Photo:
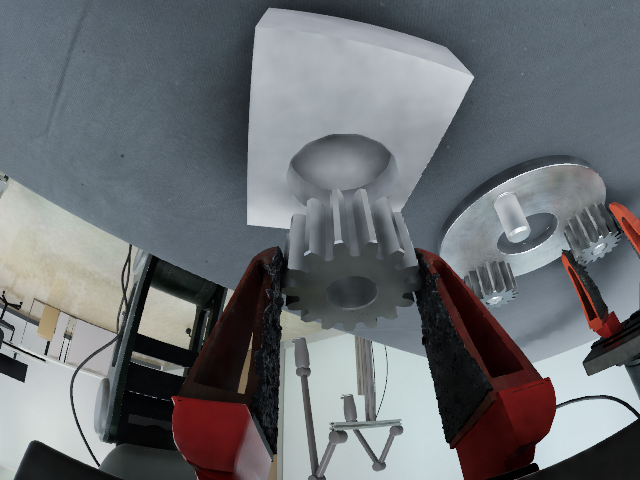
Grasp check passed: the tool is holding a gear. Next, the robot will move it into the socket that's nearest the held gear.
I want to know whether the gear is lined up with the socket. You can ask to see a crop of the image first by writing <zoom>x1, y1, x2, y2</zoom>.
<zoom>200, 70, 500, 370</zoom>
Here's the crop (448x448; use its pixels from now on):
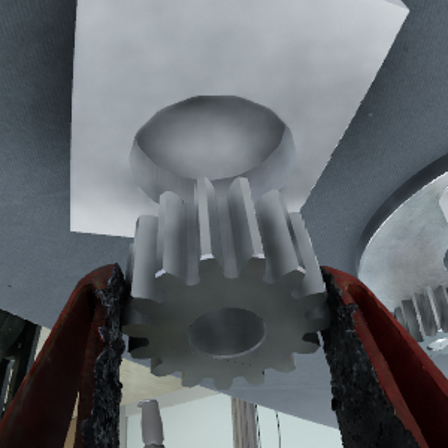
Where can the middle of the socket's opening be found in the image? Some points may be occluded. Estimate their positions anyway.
(213, 163)
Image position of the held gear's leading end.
(219, 251)
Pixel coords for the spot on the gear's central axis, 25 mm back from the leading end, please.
(227, 334)
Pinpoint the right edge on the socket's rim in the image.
(296, 157)
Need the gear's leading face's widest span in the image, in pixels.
176 px
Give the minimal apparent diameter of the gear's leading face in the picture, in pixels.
134 px
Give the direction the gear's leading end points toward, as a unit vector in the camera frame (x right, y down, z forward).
[0.00, -0.66, 0.75]
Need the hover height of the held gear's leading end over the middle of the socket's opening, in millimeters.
23.9 mm
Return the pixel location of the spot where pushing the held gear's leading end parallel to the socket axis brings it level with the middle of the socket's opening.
(213, 179)
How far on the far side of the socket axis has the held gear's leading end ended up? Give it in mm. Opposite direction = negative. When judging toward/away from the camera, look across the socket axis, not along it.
+6.0
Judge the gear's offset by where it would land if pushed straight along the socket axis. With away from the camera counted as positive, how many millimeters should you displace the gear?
-6.0 mm
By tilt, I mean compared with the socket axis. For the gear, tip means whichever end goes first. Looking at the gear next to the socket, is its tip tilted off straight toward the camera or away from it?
Its tip is tilted off away from the camera.
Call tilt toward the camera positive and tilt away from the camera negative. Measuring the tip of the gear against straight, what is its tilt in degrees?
-14°
